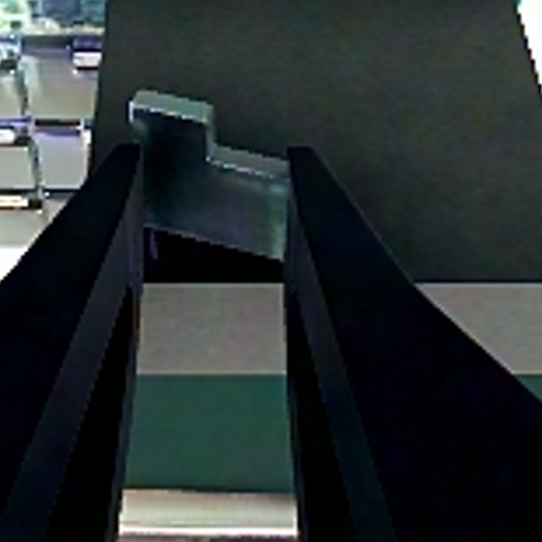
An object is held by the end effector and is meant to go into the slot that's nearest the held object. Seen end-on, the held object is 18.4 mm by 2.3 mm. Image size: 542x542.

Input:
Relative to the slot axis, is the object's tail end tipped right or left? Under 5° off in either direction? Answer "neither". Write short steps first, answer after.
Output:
Leading end at (214, 236)
20 mm back along its center line: (214, 115)
If it were straight, that would be at (214, 135)
The difference has a component of 1.0 px left
At about 9.56 px/mm, that's 1.0 / 9.56 = 0.1 mm
Its tail end leans asin(0.1 / 20) = 0° that way
=> neither

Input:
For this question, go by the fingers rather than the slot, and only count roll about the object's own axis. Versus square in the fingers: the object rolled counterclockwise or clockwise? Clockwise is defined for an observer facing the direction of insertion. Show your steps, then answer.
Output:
Across its leading end, its midline runs from (140, 218) to (291, 255)
Square in the fingers, that would run from (135, 235) to (293, 237)
So it's rolled about 16° clockwise
=> Clockwise

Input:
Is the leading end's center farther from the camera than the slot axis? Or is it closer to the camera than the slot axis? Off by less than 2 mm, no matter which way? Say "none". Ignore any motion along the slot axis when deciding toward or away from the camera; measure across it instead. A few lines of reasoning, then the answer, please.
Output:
Leading end at (214, 236), slot at (245, 234)
Gap along the axis ≈ 3.7 mm
Pushed straight in, it lands at (214, 252)
Its miss has a component of 19.3 px closer to the camera
Scale that way ≈ 7.71 px/mm
Offset = 19.3 / 7.71 = 2.5 mm
=> Closer

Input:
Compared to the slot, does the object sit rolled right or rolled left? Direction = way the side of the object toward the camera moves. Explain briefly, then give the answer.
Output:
Across its leading end, its midline runs from (140, 218) to (291, 255)
Matched to the slot, that would run from (135, 236) to (293, 236)
So it's rolled about 16° left
=> Left

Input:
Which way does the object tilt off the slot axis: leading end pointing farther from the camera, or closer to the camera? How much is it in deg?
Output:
8° closer

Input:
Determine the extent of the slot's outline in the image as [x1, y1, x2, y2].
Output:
[150, 210, 340, 259]

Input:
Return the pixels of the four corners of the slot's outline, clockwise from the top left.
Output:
(153, 210), (336, 210), (340, 259), (150, 259)

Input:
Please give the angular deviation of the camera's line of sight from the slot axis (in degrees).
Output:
30
